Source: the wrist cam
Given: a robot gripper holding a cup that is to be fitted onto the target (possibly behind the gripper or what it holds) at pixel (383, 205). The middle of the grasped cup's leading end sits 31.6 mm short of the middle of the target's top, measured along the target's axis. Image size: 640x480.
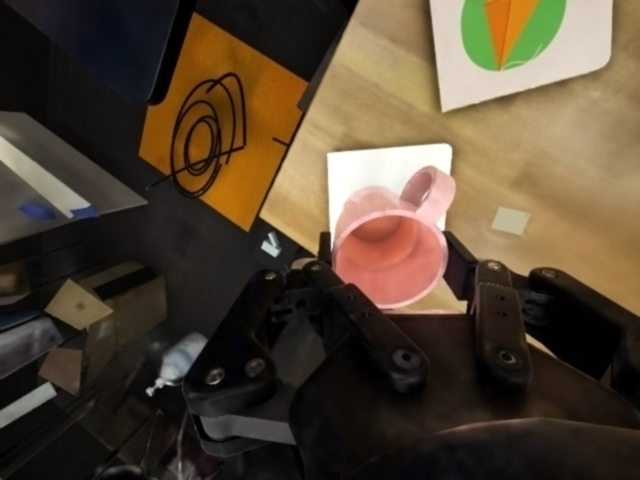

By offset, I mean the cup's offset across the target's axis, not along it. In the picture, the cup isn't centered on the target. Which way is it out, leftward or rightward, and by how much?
Leftward, 4 mm

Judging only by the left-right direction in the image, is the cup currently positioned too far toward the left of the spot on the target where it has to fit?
Yes

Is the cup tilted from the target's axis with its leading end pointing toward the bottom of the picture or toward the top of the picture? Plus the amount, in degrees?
up, 8 deg

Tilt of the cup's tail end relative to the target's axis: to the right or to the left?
right

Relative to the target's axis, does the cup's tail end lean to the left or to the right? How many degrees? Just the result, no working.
right, 17 deg

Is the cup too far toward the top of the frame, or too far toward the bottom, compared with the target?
Too far toward the bottom

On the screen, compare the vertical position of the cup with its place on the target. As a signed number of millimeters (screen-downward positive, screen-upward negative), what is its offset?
+1 mm
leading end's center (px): (372, 216)
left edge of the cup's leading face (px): (340, 217)
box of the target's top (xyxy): [324, 142, 453, 261]
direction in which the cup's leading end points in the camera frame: [0.03, -0.47, 0.88]
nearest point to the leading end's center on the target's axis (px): (378, 214)
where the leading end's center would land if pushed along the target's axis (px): (378, 206)
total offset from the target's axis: 4 mm
